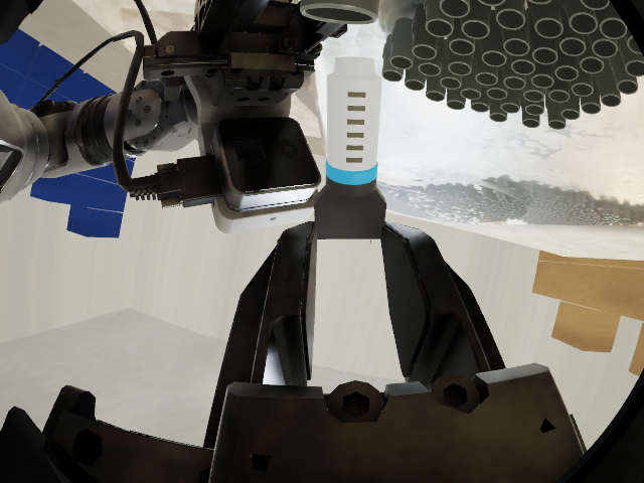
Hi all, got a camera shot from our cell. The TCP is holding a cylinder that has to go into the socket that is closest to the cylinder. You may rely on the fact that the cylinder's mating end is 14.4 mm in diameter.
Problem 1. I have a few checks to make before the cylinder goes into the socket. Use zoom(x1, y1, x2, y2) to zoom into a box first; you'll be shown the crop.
zoom(230, 0, 510, 280)
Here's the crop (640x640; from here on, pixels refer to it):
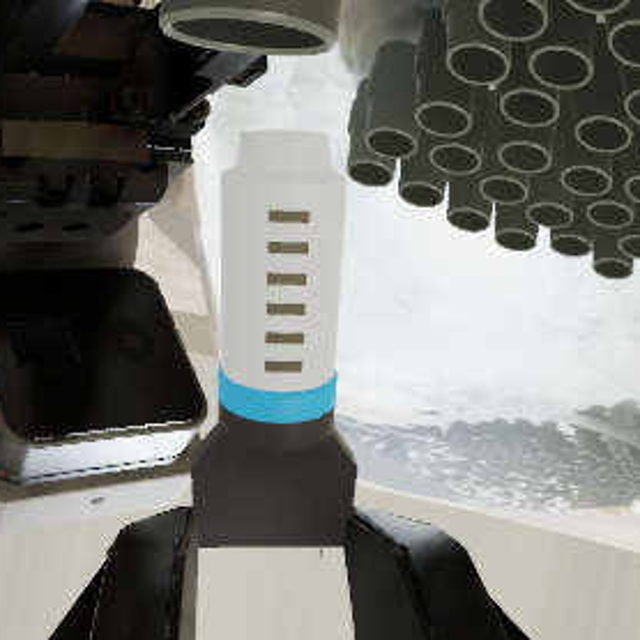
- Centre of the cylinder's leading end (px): (284, 133)
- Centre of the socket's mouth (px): (247, 37)
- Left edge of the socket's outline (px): (168, 31)
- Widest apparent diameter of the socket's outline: 159 px
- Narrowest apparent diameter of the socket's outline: 31 px
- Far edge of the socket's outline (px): (248, 51)
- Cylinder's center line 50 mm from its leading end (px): (272, 495)
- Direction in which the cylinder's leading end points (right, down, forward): [-0.01, -0.78, -0.63]
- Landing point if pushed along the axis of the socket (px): (295, 36)
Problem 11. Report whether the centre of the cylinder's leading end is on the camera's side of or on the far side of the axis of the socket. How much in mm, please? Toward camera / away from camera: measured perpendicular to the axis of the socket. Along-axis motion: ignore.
Camera's side, 3.8 mm
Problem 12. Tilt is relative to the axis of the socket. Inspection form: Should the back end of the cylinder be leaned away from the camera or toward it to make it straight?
The back end should be leaned 9° toward the camera.
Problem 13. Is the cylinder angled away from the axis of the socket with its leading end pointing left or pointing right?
Left
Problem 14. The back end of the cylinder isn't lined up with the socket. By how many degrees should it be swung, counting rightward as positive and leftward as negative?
-6°
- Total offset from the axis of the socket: 6.6 mm
